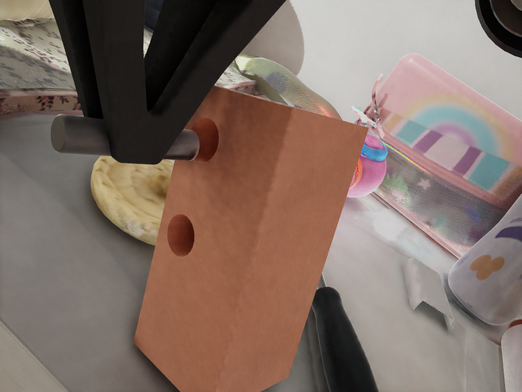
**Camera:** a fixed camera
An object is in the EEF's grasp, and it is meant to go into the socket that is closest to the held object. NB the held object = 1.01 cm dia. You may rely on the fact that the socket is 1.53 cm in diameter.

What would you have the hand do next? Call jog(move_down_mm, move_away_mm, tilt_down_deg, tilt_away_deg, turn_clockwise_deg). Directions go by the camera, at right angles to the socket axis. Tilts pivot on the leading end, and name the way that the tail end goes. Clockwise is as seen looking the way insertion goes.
jog(-2.4, -0.6, -1, -1, 0)
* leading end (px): (193, 145)
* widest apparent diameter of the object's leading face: 30 px
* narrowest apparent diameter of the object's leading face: 19 px
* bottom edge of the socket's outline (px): (200, 162)
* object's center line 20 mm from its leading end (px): (140, 141)
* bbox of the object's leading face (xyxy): [183, 130, 203, 160]
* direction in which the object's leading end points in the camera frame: [0.67, -0.02, 0.74]
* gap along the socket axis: 3.5 mm
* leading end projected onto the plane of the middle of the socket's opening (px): (201, 146)
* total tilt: 2 degrees
